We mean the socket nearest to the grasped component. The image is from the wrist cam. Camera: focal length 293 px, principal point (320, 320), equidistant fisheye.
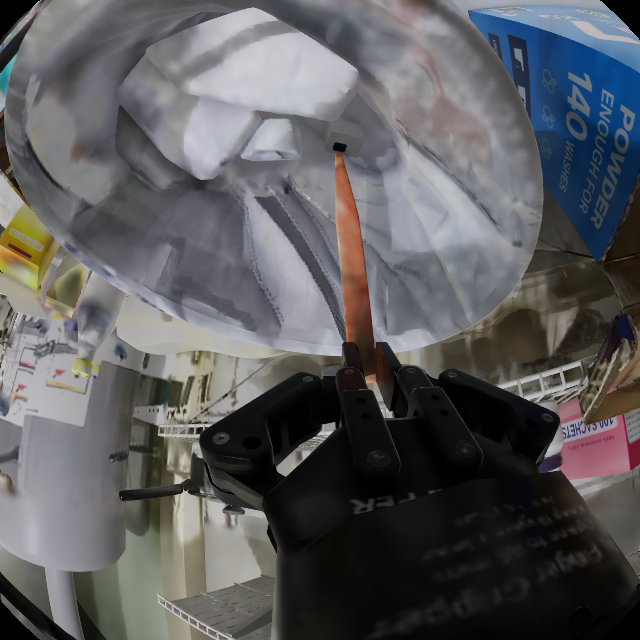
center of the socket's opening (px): (339, 147)
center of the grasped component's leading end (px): (338, 154)
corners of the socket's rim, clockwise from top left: (335, 142), (346, 144), (344, 152), (332, 149)
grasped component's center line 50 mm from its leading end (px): (343, 188)
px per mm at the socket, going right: 1.0
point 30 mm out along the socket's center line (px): (341, 162)
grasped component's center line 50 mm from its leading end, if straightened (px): (342, 183)
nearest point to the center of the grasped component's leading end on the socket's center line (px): (340, 154)

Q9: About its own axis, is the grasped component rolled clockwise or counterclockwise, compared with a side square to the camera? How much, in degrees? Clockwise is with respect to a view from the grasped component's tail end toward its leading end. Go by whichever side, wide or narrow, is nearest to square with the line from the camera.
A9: Unclear from this view: somewhere between 31 degrees clockwise and 2 degrees clockwise. I'd look again from closer, or from another side.

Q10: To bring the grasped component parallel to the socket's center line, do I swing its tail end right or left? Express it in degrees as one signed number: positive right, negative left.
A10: 0

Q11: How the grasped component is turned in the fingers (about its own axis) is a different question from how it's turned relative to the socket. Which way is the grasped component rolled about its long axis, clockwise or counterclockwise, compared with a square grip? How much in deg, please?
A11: Hard to tell from this view: somewhere between 13 degrees clockwise and 15 degrees counterclockwise. A closer look or another angle would help.

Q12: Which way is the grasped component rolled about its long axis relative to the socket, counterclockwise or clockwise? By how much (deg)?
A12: Unclear from this view: somewhere between 4 degrees clockwise and 25 degrees counterclockwise. A closer look or another angle would help.

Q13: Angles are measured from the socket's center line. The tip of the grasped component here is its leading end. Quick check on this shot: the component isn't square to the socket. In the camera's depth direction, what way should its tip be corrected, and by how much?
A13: Away from the camera, 7°

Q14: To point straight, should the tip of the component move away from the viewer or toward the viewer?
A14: away
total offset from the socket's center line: 2.4 mm
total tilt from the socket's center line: 7 degrees
